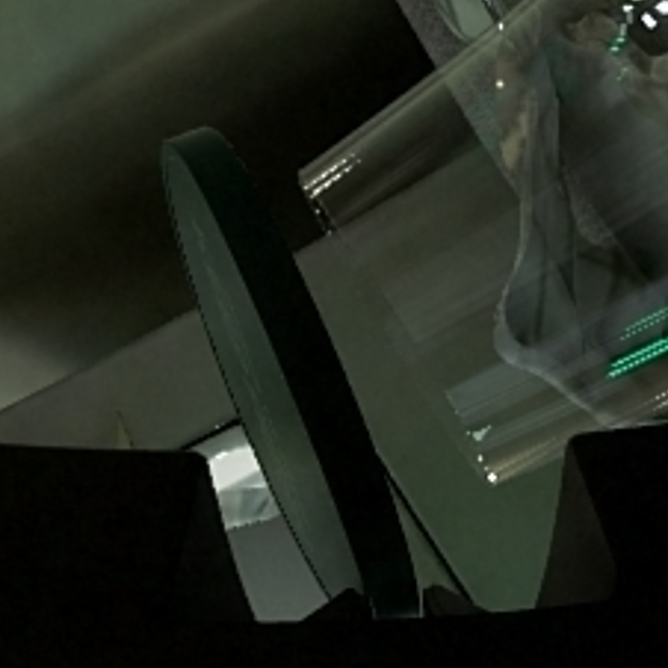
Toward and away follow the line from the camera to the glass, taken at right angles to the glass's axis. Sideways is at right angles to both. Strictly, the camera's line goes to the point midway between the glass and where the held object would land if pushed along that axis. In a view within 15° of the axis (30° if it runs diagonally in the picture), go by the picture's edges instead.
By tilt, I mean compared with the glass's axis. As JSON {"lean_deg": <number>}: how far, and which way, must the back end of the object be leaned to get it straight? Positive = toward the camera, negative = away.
{"lean_deg": -11}

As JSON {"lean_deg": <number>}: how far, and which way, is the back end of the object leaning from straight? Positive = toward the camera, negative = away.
{"lean_deg": 11}

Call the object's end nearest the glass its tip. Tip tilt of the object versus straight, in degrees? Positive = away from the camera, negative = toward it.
+11°

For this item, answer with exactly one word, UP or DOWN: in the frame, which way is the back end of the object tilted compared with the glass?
UP

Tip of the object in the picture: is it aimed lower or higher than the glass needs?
lower
